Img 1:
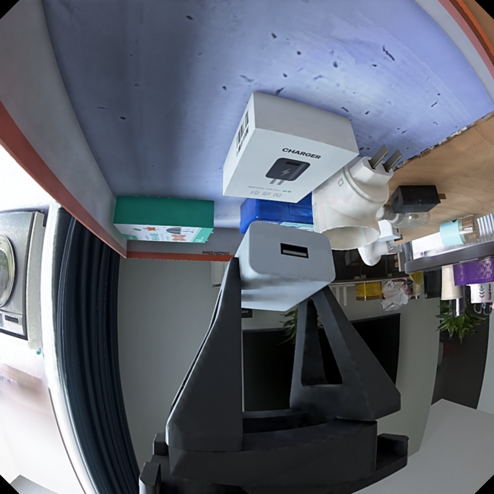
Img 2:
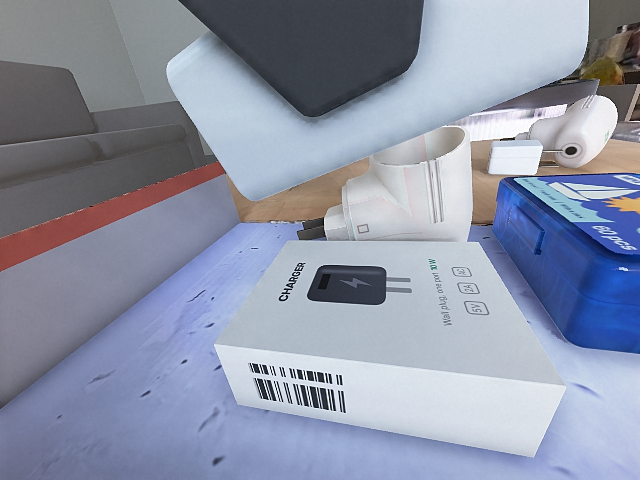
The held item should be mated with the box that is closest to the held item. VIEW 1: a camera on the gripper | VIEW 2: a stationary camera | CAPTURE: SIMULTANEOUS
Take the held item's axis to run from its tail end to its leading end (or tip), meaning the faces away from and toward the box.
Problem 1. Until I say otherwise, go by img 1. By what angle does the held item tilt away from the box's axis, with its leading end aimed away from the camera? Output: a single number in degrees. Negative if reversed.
19.7
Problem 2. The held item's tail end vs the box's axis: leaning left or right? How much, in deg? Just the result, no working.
right, 0.4°
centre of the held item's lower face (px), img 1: x=273, y=252
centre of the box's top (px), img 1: x=282, y=175
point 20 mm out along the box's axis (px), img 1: x=284, y=208
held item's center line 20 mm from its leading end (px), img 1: x=274, y=288
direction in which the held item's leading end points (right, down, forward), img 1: [0.02, -0.86, 0.51]
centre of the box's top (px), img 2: x=370, y=283
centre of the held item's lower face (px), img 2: x=379, y=128
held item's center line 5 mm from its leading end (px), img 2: x=371, y=103
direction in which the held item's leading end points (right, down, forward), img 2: [0.43, 0.78, 0.46]
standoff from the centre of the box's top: 43.7 mm
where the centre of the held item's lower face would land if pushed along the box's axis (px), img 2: x=381, y=298
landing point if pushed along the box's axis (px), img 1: x=269, y=176
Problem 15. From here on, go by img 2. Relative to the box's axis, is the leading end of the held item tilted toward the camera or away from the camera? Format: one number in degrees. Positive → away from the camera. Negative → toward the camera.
7.0
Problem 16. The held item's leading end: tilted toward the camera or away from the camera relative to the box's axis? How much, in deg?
away, 7.0°
